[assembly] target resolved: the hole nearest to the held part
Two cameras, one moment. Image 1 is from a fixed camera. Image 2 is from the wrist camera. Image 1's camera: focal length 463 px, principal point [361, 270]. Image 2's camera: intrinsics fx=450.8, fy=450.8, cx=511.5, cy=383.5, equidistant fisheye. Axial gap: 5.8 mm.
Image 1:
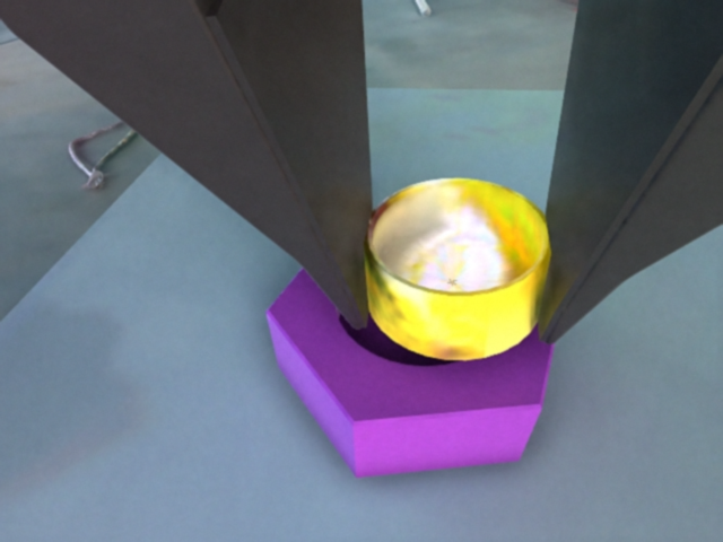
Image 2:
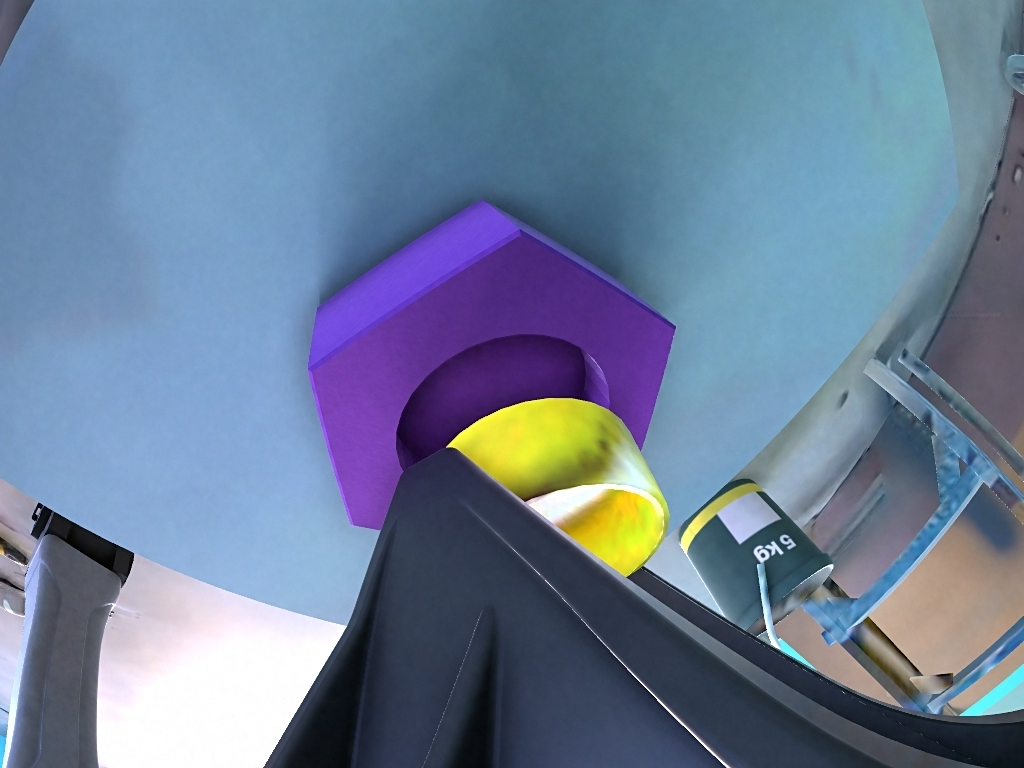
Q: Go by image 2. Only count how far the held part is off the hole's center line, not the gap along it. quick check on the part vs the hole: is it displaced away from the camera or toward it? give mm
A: away from the camera, 7.7 mm
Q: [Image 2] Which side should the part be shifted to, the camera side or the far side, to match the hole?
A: The camera side, 7.7 mm.
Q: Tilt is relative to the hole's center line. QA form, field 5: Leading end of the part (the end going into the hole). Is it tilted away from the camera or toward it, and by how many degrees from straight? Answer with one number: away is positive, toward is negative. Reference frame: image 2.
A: 2.1°
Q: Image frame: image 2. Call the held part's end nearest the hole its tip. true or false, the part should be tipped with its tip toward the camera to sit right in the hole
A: true
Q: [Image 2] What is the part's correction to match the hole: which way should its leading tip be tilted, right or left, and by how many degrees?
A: Left, 4.7 degrees
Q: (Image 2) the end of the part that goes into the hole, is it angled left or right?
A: right
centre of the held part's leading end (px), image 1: [451, 291]
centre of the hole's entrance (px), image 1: [418, 297]
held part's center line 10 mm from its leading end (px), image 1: [453, 258]
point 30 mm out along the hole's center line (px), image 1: [427, 189]
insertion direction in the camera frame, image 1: [0.02, 0.74, 0.67]
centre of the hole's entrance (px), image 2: [508, 434]
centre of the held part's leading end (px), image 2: [533, 480]
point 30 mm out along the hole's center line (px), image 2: [574, 573]
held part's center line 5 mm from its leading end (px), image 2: [540, 501]
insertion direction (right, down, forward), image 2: [-0.30, -0.55, 0.78]
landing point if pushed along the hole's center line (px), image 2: [523, 459]
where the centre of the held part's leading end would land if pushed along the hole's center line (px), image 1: [448, 308]
